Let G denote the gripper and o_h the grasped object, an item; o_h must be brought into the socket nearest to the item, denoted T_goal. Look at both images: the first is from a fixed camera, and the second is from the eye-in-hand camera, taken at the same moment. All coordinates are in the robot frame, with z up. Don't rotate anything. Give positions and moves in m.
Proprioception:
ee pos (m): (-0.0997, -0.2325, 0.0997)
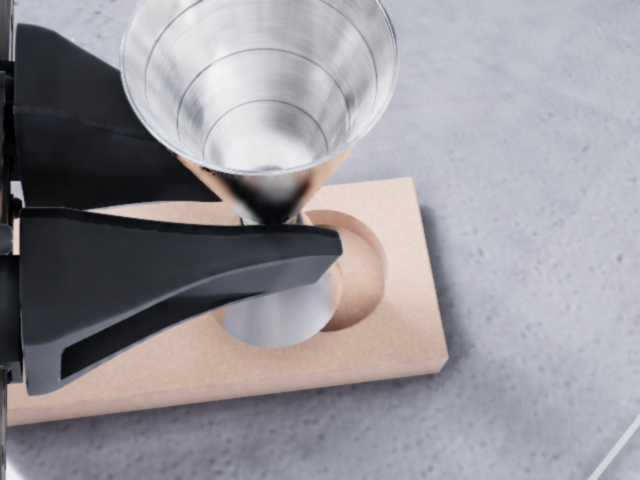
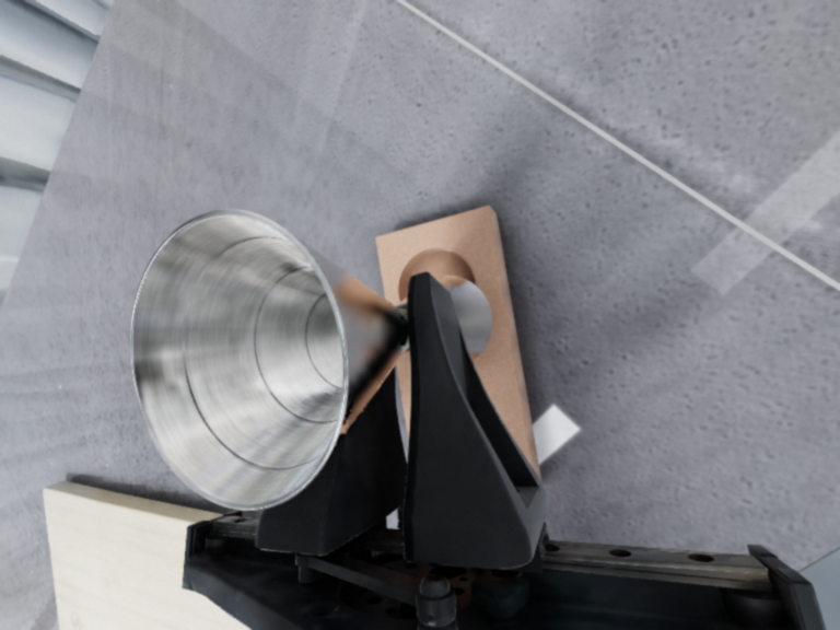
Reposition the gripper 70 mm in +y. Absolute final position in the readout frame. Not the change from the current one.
(-0.0997, -0.1625, 0.0997)
